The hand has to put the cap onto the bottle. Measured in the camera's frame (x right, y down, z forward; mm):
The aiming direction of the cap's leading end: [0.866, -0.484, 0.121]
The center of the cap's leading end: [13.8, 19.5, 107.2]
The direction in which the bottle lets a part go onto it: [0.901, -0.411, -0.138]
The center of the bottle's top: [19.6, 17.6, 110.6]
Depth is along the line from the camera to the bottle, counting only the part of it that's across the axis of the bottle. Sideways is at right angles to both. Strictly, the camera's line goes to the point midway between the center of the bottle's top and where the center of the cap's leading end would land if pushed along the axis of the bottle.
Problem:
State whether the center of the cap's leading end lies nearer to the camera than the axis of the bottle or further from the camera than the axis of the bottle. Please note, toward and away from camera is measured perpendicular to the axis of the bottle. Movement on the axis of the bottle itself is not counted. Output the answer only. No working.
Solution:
nearer
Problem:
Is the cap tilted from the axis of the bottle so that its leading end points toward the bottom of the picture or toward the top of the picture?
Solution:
up
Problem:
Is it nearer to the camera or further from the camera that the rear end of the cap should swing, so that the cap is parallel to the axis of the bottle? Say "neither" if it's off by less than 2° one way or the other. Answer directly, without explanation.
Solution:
further
